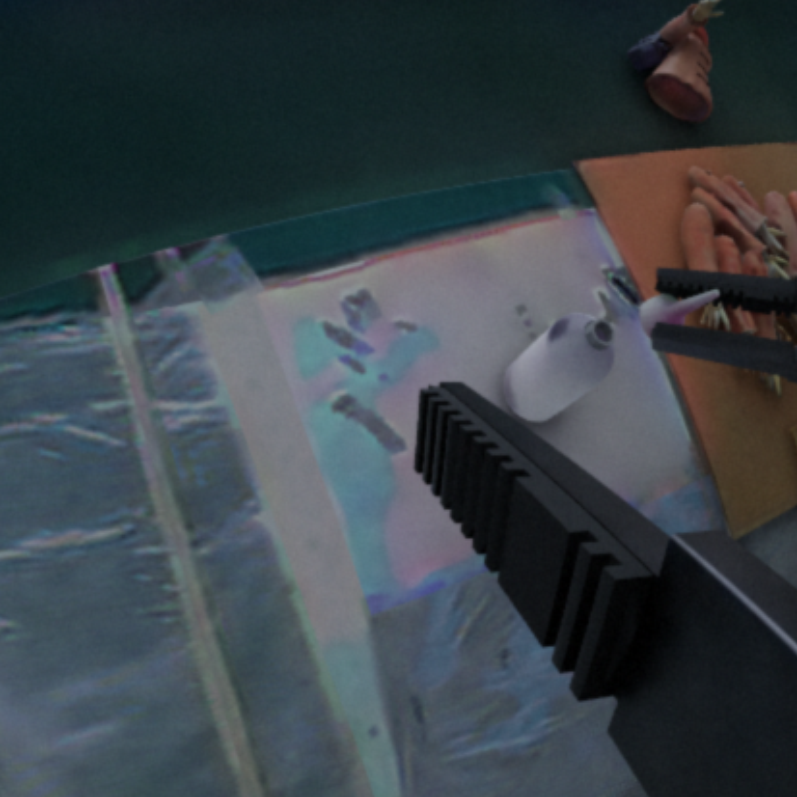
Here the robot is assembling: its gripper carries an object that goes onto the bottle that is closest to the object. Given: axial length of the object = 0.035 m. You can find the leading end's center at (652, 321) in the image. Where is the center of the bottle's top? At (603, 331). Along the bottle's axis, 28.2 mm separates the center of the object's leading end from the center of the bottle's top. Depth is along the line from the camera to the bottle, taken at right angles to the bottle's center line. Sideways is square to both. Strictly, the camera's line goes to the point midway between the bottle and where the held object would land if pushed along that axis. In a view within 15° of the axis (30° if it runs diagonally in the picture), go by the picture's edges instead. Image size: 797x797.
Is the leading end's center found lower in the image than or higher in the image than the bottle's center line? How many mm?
lower, 7.9 mm
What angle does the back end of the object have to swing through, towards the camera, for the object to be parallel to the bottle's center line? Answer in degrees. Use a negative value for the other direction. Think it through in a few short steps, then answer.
If it were straight, the object would be seen about 43° from end-on
It's seen about 53° from end-on
Its back end leans 53 - 43 = 10° further from the camera, so its leading end points nearer to the camera
=> 10
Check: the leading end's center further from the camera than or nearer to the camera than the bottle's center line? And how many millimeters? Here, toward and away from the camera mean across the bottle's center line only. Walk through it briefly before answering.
Leading end at (652, 321), bottle at (603, 331)
Gap along the axis ≈ 28.2 mm
Pushed straight on, it lands at (616, 346)
Its miss has a component of 2.6 px further from the camera
Scale that way ≈ 1.72 px/mm
Offset = 2.6 / 1.72 = 1.5 mm
=> further, 1.5 mm
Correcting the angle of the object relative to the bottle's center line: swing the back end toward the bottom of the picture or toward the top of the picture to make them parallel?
up
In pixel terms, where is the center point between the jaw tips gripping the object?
(657, 308)
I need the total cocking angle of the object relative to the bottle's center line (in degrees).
12 degrees
